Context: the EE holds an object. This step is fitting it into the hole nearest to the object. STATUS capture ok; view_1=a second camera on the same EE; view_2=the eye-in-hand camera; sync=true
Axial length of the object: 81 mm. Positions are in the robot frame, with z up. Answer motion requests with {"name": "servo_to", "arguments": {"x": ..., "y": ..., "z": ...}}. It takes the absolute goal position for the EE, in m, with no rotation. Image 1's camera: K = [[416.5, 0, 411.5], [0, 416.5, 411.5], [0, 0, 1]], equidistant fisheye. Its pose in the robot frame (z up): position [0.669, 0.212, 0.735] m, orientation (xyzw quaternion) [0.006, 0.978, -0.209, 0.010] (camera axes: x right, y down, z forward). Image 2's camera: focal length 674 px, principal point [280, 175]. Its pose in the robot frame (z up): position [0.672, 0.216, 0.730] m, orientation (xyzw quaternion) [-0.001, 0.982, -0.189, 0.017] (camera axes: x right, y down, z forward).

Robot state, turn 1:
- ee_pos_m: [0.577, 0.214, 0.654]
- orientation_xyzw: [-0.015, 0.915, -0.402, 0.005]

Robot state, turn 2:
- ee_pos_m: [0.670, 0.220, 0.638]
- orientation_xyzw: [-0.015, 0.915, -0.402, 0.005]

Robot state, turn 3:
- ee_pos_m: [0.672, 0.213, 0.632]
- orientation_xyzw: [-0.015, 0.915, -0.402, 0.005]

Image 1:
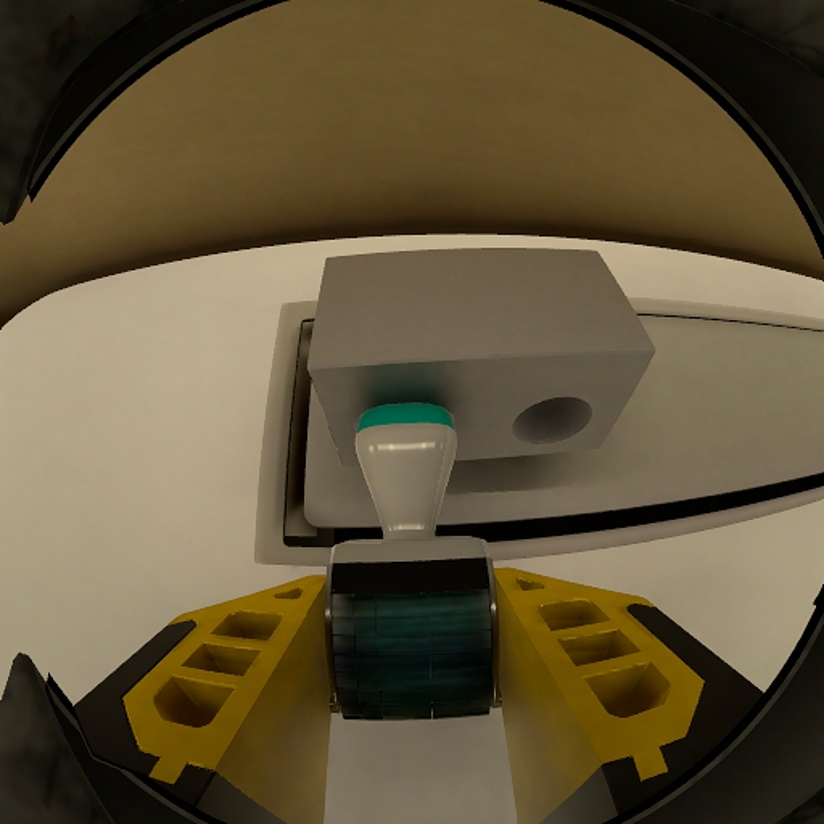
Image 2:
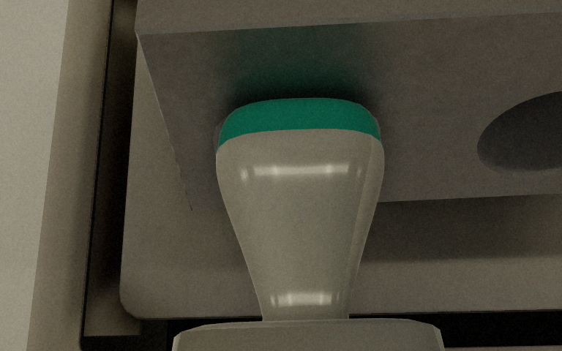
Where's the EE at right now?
[0.672, 0.213, 0.632]
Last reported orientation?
[-0.015, 0.915, -0.402, 0.005]
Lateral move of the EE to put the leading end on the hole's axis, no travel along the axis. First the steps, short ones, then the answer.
Now at [0.672, 0.213, 0.632]
Move by [0.000, 0.002, -0.008]
x: 0.672 + 0.000 = 0.672
y: 0.213 + 0.002 = 0.215
z: 0.632 - 0.008 = 0.624
So: {"name": "servo_to", "arguments": {"x": 0.672, "y": 0.215, "z": 0.624}}
